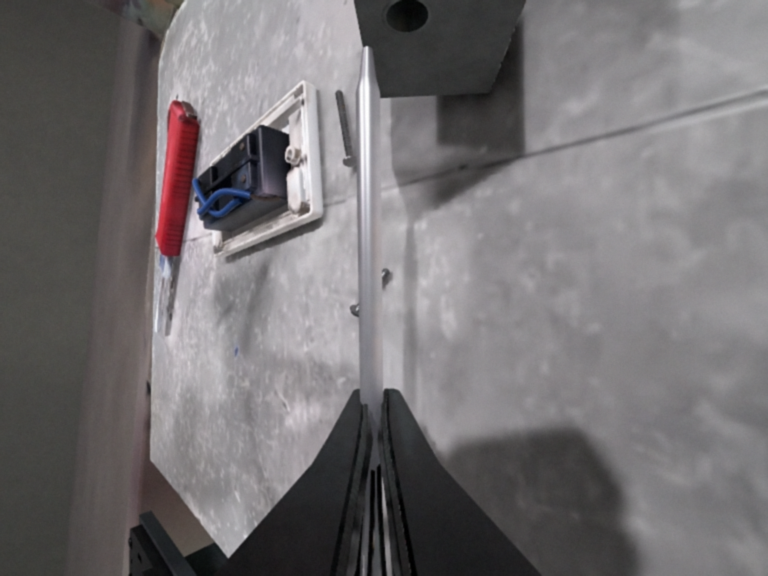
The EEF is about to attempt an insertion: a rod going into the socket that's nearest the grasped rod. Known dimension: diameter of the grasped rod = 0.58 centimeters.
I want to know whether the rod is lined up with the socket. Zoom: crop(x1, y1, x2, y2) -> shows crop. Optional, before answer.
crop(260, 0, 500, 240)
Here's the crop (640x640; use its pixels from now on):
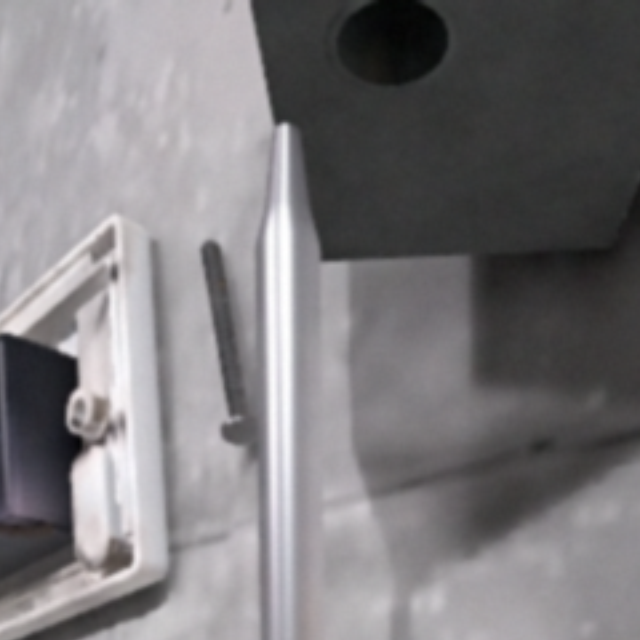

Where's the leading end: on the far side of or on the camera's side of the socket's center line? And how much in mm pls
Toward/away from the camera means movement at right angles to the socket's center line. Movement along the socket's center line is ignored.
Far side, 0.2 mm

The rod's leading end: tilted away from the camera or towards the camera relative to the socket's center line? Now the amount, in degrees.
Towards, 4 degrees

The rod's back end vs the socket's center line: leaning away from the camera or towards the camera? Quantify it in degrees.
Away, 4 degrees

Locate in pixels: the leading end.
(286, 132)

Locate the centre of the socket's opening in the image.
(392, 44)

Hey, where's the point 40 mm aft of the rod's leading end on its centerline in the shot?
(292, 590)

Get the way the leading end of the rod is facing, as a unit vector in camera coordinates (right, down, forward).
[-0.01, -1.00, -0.05]

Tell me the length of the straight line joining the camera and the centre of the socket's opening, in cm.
10.5 cm

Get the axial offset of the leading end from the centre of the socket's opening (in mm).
7.5 mm

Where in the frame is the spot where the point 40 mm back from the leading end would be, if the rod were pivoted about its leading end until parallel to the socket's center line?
(289, 584)

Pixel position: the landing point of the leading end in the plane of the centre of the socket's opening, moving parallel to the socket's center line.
(285, 48)
